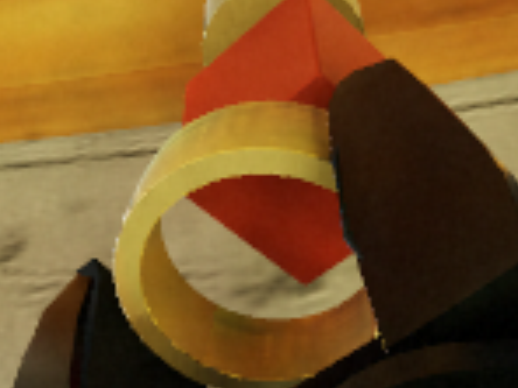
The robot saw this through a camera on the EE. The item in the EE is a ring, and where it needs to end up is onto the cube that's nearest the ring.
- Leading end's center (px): (273, 227)
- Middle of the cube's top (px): (312, 191)
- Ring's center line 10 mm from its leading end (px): (268, 265)
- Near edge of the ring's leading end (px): (266, 99)
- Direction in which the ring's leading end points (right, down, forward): [0.14, -0.28, 0.95]
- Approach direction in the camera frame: [0.04, -0.43, 0.90]
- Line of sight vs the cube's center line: 39°
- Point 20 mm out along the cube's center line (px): (321, 284)
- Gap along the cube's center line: 5.8 mm
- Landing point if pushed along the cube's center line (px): (273, 202)
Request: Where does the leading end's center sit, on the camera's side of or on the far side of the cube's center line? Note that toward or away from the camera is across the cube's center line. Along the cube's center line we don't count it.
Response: Far side
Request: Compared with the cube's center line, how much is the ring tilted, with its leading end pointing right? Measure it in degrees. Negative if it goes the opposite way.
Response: 5
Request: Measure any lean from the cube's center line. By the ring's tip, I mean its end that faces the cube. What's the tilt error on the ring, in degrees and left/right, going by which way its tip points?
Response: 5° right
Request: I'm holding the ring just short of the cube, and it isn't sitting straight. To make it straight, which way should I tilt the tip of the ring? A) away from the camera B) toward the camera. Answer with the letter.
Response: B
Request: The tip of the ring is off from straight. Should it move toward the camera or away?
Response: toward
